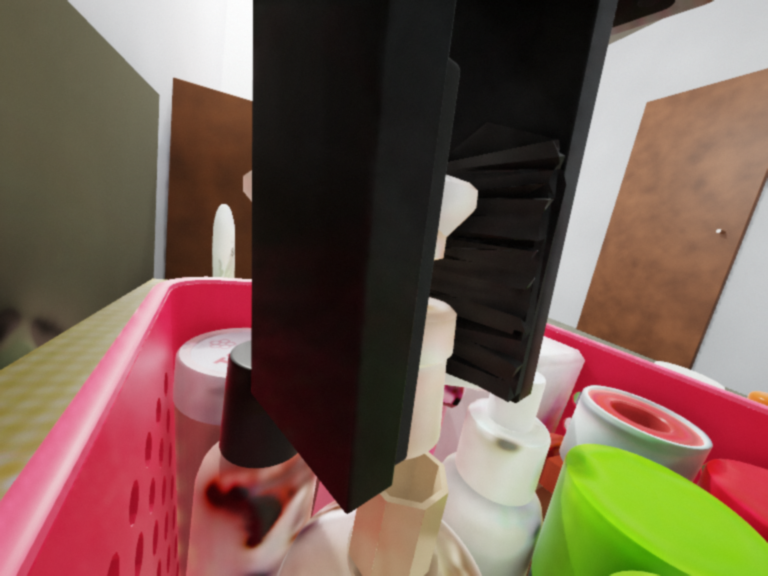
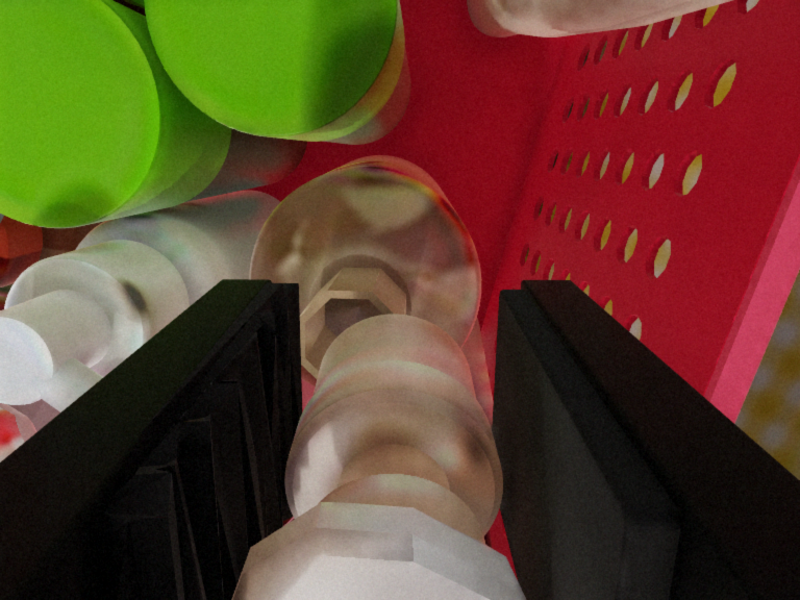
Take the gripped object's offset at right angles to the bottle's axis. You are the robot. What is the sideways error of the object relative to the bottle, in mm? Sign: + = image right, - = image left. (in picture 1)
-7.0 mm

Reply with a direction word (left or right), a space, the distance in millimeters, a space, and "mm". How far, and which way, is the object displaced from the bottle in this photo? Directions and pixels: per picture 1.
left 7.0 mm

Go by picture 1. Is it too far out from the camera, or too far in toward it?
Too far in toward the camera, 5.5 mm.

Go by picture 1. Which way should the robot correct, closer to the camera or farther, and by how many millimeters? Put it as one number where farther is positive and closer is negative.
+5.5 mm

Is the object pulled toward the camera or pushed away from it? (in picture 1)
pulled

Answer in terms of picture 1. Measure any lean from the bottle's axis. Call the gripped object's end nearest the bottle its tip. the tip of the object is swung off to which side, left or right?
right

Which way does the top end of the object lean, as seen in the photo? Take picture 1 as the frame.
Left

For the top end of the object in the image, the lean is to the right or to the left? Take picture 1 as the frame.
left

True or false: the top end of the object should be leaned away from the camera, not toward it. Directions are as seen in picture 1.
False

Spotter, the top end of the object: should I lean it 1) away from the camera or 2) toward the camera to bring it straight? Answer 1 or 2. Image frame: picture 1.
2
